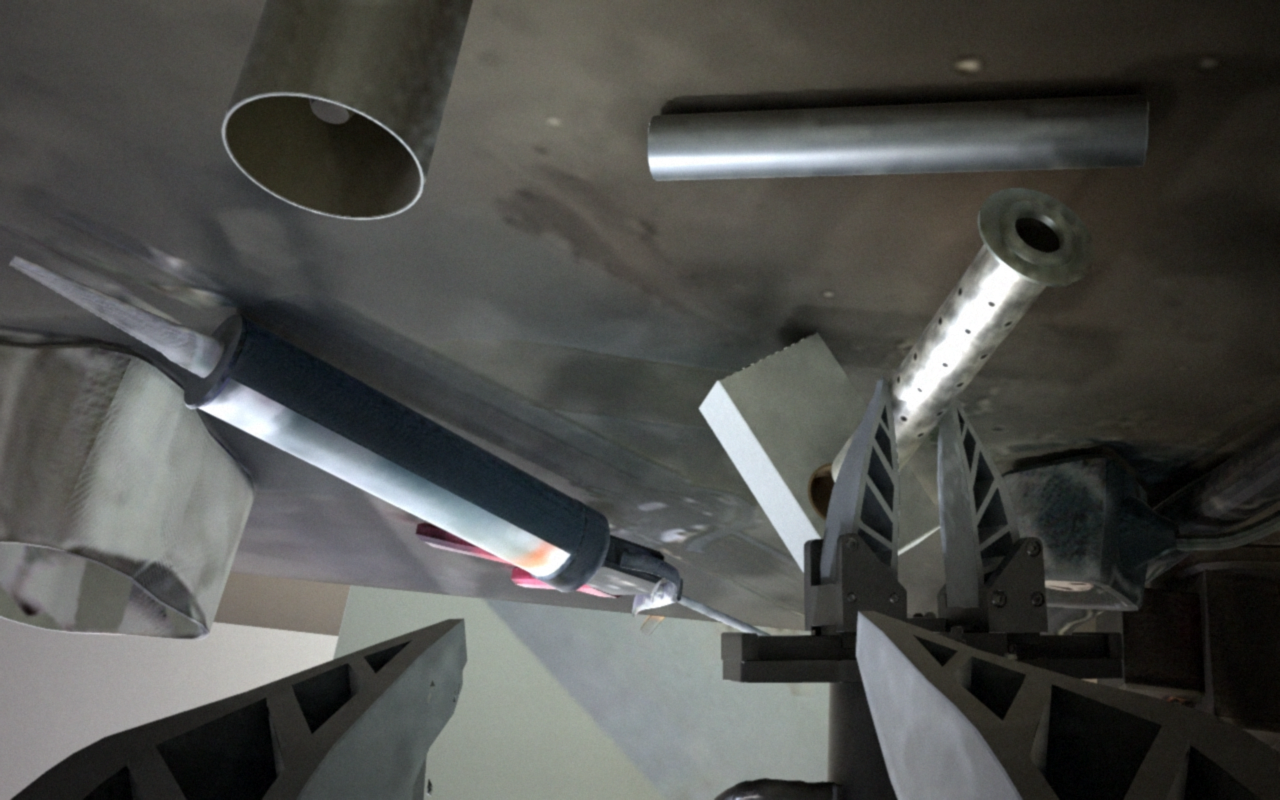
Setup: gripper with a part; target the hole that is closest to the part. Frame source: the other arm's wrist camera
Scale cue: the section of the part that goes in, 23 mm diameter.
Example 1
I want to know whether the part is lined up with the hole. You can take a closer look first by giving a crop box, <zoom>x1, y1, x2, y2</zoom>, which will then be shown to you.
<zoom>730, 340, 980, 590</zoom>
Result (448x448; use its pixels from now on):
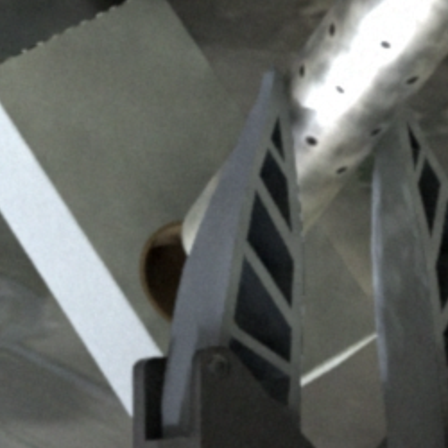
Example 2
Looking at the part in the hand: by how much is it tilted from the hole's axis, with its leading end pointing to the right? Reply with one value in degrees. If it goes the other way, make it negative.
0
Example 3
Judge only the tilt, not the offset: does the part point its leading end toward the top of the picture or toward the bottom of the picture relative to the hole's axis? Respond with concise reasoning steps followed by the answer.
Leading end at (230, 243)
50 mm back along its center line: (319, 124)
If it were straight, that would be at (324, 156)
The difference has a component of 33.2 px toward the top of the picture
At about 4.53 px/mm, that's 33.2 / 4.53 = 7.3 mm
Its rear end leans asin(7.3 / 50) = 8° that way, so its leading end points toward the bottom of the picture
Final answer: Down
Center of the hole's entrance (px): (196, 276)
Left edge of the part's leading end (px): (181, 239)
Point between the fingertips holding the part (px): (315, 72)
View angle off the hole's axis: 30°
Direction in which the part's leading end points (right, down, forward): [-0.22, 0.53, 0.82]
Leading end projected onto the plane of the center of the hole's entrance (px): (196, 275)
